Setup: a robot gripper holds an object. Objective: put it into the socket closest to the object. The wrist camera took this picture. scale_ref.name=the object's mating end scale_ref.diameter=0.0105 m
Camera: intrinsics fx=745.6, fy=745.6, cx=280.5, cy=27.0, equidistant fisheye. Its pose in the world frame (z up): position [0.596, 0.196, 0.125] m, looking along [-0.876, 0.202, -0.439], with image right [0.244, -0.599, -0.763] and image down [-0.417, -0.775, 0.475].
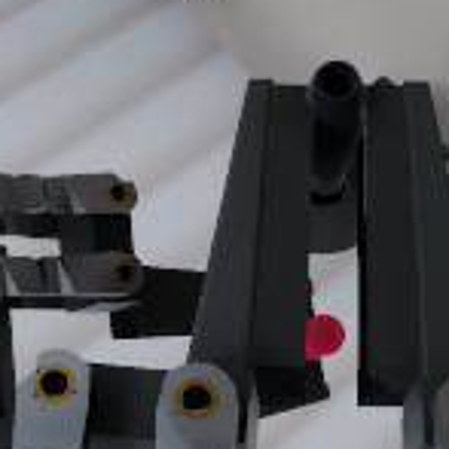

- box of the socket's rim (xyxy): [297, 153, 350, 205]
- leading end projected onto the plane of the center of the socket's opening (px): [325, 181]
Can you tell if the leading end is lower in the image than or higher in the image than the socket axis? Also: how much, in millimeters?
0.4 mm lower
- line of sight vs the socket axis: 5.0 degrees
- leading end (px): [326, 179]
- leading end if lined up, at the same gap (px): [324, 177]
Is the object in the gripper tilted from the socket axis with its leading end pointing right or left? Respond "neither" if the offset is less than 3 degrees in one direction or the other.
neither
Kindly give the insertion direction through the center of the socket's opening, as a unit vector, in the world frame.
[-0.95, -0.04, -0.31]
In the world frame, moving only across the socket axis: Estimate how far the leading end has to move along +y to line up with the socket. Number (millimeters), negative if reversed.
0.6
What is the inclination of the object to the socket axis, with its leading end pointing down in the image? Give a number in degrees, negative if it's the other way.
14.9
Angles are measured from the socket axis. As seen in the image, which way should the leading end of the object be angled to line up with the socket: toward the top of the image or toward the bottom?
top
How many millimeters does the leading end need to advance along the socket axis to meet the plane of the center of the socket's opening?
Unclear from nearly end-on: probably 3 to 22 mm. A look from the side would settle it.
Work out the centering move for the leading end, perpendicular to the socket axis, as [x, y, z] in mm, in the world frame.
[-0.1, 0.6, 0.1]
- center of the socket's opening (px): [323, 179]
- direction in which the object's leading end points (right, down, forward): [0.02, 0.52, 0.85]
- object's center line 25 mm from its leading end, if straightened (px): [329, 169]
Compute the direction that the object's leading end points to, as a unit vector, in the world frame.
[-0.96, -0.24, -0.14]
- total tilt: 14.9 degrees
